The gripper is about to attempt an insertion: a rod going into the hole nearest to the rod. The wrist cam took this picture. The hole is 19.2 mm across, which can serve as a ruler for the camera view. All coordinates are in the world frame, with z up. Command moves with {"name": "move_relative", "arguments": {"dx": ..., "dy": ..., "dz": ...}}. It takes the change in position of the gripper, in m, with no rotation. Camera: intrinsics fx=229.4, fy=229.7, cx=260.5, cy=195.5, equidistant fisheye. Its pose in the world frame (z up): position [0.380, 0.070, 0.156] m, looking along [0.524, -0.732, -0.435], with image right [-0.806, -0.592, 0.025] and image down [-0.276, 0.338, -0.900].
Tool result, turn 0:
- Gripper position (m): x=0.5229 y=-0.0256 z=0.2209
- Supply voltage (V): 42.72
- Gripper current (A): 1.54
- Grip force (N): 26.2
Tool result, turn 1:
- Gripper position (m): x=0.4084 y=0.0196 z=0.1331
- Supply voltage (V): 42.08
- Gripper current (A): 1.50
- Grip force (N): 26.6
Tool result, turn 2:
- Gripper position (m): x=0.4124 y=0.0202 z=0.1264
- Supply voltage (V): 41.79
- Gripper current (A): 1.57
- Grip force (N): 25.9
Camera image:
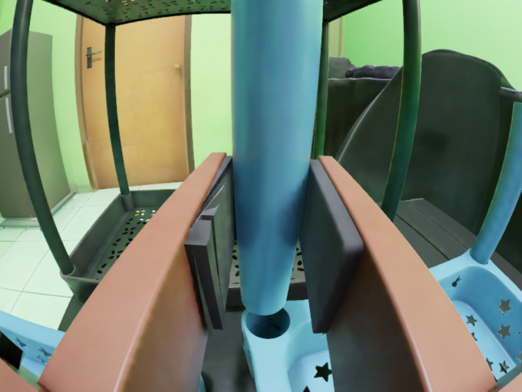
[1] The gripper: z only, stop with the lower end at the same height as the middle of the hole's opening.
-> {"name": "move_relative", "arguments": {"dx": 0.0000, "dy": 0.0000, "dz": -0.0144}}
